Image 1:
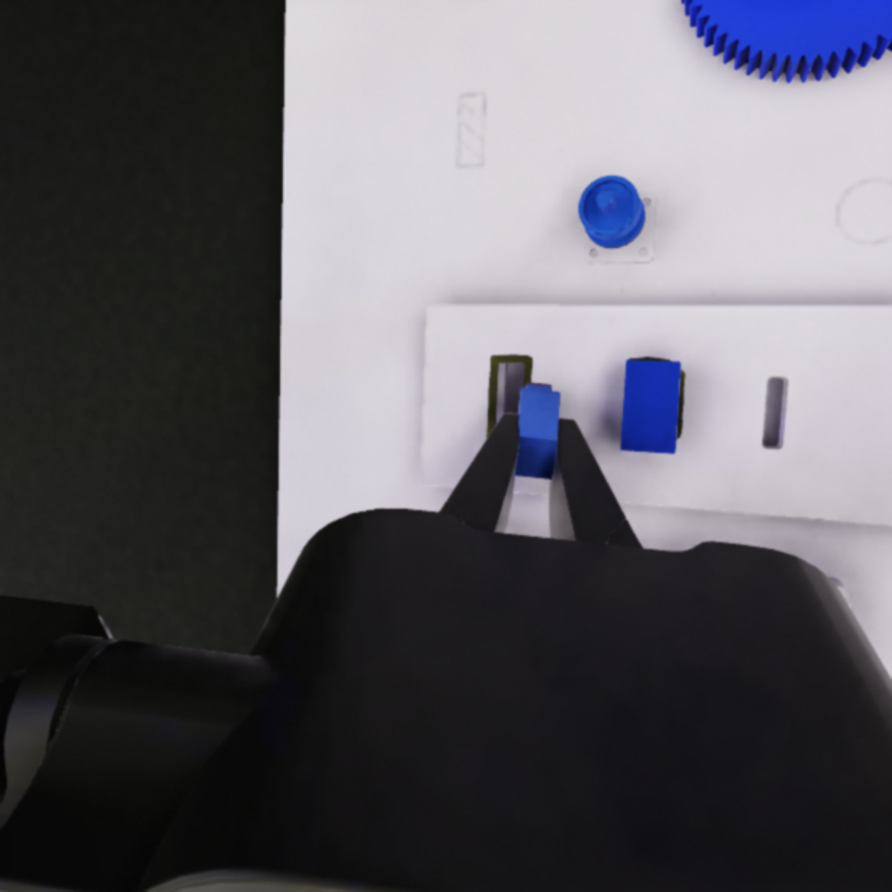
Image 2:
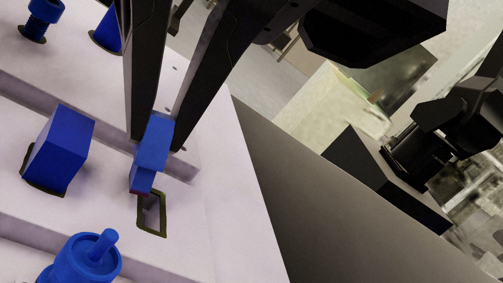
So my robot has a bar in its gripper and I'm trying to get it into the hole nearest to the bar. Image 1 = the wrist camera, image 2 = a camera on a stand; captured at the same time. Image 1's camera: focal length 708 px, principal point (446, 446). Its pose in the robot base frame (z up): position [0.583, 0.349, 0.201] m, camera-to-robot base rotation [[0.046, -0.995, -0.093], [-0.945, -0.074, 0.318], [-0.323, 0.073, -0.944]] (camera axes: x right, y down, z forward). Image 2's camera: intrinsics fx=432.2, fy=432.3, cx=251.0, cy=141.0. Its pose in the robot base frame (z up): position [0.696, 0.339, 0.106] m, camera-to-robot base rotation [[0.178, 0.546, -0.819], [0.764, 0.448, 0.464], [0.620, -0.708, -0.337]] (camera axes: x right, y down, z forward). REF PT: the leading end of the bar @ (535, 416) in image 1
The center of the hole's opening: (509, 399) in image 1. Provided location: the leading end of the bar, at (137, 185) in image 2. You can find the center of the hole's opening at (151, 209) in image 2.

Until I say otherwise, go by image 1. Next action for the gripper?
Swing the bar's tail end 11° left and 19° up in the image, pivoting on its leading end. Twist it 5° counterclockwise, as seen from its tail end. Move the bar 7.8 mm left and 4.3 mm up in the image. Then guide it straight in.
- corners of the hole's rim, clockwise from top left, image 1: (497, 362), (525, 362), (521, 436), (494, 434)
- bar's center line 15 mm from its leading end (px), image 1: (535, 438)
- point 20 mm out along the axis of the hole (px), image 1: (489, 399)
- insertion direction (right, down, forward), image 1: [0.32, -0.07, 0.94]
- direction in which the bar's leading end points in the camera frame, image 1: [0.11, -0.39, 0.91]
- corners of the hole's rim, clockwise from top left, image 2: (142, 187), (160, 195), (161, 233), (141, 225)
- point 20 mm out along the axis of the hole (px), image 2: (184, 170)
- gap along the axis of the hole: 3.9 mm
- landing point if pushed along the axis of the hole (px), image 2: (131, 193)
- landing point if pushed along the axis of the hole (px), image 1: (538, 415)
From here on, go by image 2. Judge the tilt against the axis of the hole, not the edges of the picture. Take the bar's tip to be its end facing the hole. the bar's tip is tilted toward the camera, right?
yes
